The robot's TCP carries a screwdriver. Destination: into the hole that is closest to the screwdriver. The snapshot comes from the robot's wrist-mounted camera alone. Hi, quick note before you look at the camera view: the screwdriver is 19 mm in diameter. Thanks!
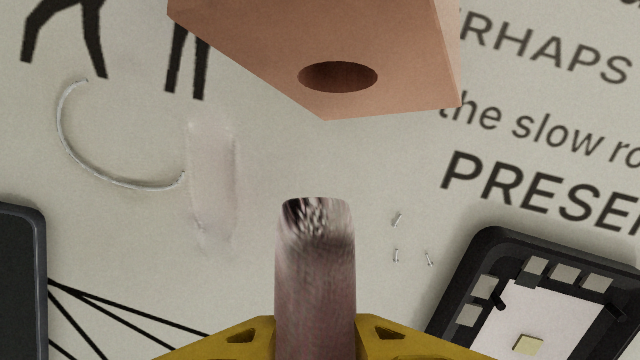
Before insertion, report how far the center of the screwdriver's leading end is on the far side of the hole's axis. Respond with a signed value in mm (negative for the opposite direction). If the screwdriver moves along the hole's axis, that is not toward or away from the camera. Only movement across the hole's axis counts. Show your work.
Leading end at (315, 197), hole at (337, 78)
Gap along the axis ≈ 30.5 mm
Pushed straight in, it lands at (318, 77)
Its miss has a component of 0.8 px nearer to the camera
Scale that way ≈ 1.55 px/mm
Offset = 0.8 / 1.55 = 0.5 mm
Answer: -0.5
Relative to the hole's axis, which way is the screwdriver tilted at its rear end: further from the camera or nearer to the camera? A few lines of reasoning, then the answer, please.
Leading end at (315, 197)
30 mm back along its center line: (315, 326)
If it were straight, that would be at (311, 325)
The difference has a component of 1.4 px nearer to the camera
At about 1.08 px/mm, that's 1.4 / 1.08 = 1.3 mm
Its rear end leans asin(1.3 / 30) = 2° that way, so its leading end points further from the camera
Answer: nearer
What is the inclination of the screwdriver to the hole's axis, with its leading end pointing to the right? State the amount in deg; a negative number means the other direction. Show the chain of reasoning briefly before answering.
Leading end at (315, 197)
30 mm back along its center line: (315, 326)
If it were straight, that would be at (311, 325)
The difference has a component of 3.9 px to the right
At about 4.32 px/mm, that's 3.9 / 4.32 = 0.9 mm
Its rear end leans asin(0.9 / 30) = 2° that way, so its leading end points to the left
Answer: -2
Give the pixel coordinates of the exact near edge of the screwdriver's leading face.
(314, 192)
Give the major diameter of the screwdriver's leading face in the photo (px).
64
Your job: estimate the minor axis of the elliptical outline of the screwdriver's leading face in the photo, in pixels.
8
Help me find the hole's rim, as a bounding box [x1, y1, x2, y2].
[297, 61, 377, 92]
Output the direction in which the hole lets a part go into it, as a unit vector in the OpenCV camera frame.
[0.03, -0.99, 0.13]
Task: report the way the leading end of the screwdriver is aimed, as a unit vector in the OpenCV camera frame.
[0.00, -0.98, 0.17]
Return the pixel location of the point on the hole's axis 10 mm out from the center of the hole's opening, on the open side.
(336, 116)
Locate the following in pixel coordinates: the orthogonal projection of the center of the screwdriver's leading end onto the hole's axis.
(334, 197)
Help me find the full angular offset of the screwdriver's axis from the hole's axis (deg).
3
